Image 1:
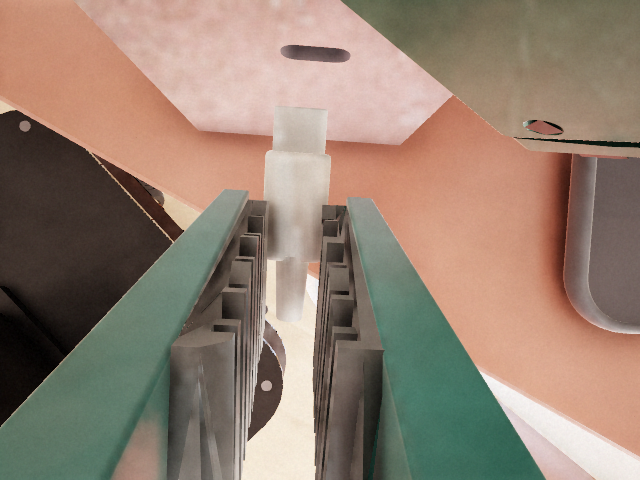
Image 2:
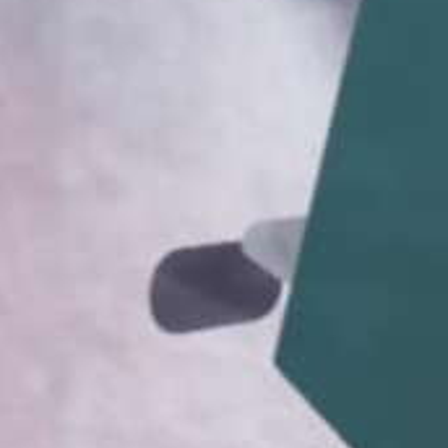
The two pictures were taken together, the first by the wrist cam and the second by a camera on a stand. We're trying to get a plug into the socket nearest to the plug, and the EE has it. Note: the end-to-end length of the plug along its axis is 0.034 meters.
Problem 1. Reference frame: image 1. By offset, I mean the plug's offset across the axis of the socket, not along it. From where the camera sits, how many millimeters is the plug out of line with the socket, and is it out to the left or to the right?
2 mm, to the left
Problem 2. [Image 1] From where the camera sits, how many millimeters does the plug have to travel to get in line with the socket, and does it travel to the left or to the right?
2 mm, to the right
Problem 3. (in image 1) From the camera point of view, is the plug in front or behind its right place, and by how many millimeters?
In front, 6 mm
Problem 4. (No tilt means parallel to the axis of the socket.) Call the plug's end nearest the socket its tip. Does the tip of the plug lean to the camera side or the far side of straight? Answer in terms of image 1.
It leans to the camera side, by 12°.
